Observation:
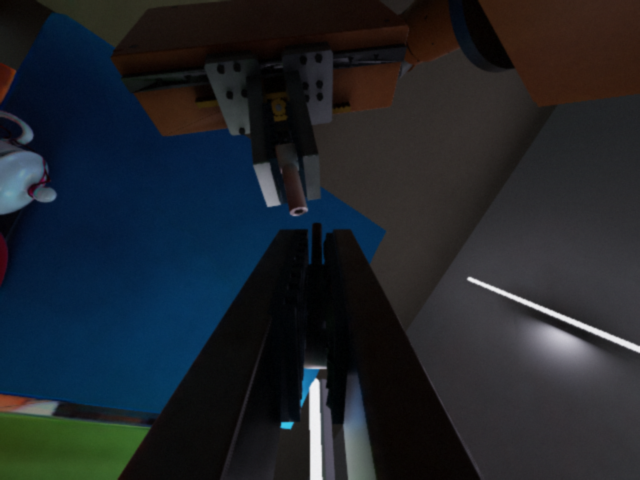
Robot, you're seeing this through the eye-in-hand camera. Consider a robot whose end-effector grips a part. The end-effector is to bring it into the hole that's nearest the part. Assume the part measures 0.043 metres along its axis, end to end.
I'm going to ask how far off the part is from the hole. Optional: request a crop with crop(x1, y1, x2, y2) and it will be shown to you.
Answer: crop(250, 190, 390, 330)
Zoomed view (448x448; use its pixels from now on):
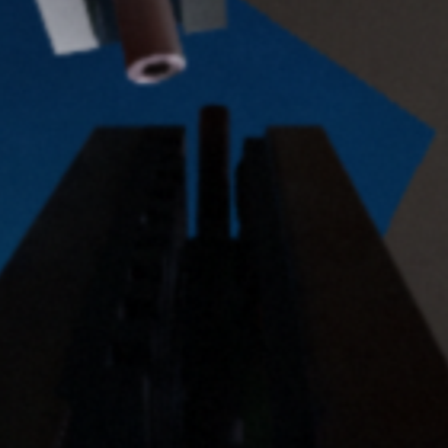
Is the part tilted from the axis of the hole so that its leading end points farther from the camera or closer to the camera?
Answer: Farther
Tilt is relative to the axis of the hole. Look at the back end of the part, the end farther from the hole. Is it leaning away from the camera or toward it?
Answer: Toward it
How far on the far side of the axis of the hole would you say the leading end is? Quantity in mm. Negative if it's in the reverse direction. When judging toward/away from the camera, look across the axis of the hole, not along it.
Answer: -0.1
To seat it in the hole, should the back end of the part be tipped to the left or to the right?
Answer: right
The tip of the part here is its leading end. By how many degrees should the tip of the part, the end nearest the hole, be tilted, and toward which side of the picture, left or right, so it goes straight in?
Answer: 11° to the left
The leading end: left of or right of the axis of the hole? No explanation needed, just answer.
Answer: Right
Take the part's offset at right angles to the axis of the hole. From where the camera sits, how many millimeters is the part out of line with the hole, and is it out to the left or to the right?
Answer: 5.3 mm, to the right
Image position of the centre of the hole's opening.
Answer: (156, 68)
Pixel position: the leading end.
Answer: (214, 108)
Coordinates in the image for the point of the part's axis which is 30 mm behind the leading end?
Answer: (211, 407)
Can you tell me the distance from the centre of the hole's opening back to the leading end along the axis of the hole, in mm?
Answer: 6.0 mm
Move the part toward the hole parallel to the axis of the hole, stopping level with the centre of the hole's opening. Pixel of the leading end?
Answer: (204, 58)
